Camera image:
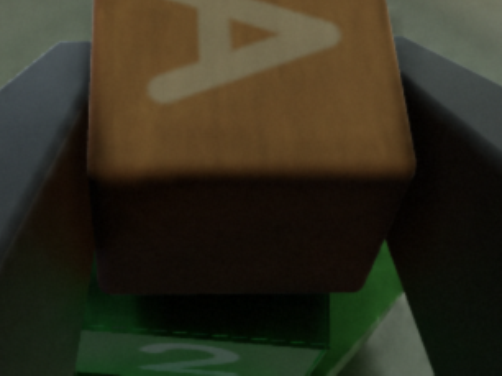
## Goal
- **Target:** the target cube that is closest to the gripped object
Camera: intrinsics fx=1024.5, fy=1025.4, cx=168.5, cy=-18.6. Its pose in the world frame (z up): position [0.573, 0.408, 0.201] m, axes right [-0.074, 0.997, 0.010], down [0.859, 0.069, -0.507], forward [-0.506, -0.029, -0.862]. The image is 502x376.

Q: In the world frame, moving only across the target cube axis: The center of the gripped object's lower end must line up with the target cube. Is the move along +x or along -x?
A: +x
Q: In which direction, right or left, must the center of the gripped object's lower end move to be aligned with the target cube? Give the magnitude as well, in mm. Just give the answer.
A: 2 mm left
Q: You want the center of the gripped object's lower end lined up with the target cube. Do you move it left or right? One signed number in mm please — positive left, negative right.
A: 2
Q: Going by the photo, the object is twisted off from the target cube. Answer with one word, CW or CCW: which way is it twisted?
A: CCW
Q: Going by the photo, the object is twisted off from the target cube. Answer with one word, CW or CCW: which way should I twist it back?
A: CW
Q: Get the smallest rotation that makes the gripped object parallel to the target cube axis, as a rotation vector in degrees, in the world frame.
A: [0, 7, 0]
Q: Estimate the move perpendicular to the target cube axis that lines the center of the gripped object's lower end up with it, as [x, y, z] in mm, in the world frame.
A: [2.7, -2.7, 0.0]
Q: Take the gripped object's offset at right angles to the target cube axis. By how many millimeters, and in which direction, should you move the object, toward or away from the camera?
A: 3 mm toward the camera
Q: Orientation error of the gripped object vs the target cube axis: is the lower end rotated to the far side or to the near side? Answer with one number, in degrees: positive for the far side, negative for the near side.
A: -7
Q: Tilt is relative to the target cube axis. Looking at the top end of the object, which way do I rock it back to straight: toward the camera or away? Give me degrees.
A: Toward the camera, 7°
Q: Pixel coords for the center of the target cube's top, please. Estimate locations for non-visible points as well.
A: (199, 204)
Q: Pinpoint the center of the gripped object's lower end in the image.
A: (224, 176)
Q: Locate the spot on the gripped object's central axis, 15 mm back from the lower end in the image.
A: (233, 110)
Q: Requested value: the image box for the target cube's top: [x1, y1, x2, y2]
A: [52, 76, 331, 351]
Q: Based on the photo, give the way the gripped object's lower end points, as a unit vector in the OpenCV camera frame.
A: [-0.02, 0.61, 0.79]
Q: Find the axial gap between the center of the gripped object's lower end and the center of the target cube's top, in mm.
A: 3
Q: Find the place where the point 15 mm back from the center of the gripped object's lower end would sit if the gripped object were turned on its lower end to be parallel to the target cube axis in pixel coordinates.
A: (233, 127)
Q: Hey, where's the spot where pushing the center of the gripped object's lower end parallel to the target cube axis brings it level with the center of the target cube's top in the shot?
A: (223, 184)
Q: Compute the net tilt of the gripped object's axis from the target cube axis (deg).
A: 7
